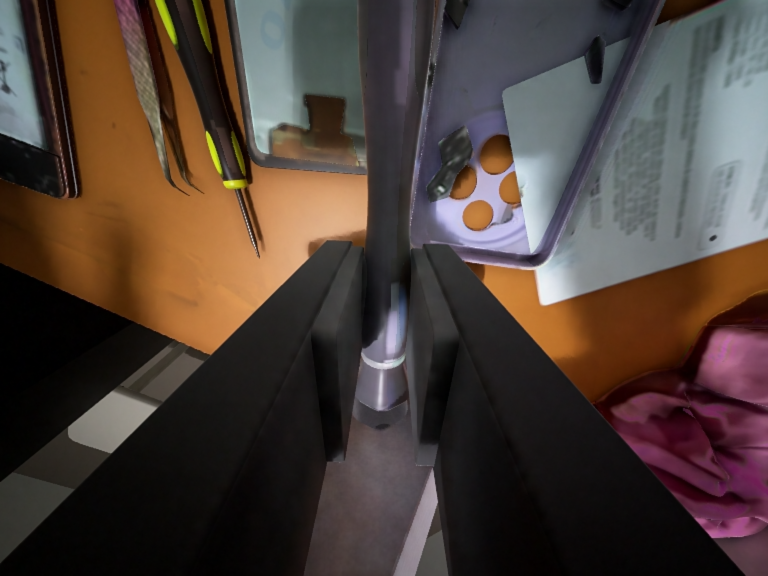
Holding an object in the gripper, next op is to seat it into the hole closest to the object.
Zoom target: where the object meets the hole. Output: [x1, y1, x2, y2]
[240, 150, 560, 470]
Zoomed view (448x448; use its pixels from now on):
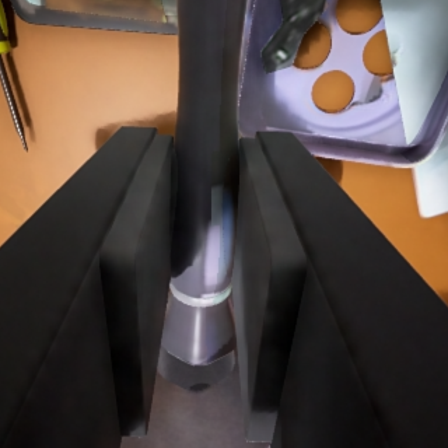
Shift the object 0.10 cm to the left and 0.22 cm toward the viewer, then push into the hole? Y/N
No. That move goes the wrong way. Tilt the object's back end 5 deg to the left, pivoting on its leading end. Move the object 0.10 cm to the left and 0.22 cm away from the viewer. Then slide it straight in.
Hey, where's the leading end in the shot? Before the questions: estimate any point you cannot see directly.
(198,335)
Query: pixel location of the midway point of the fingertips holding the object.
(203,201)
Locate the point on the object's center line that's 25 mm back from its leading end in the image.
(202,244)
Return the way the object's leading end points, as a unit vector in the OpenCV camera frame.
[-0.03, 0.90, 0.44]
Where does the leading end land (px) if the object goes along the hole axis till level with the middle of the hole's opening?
(200,360)
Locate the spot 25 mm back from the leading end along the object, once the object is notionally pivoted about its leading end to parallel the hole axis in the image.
(191,244)
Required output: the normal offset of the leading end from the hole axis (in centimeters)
0.24
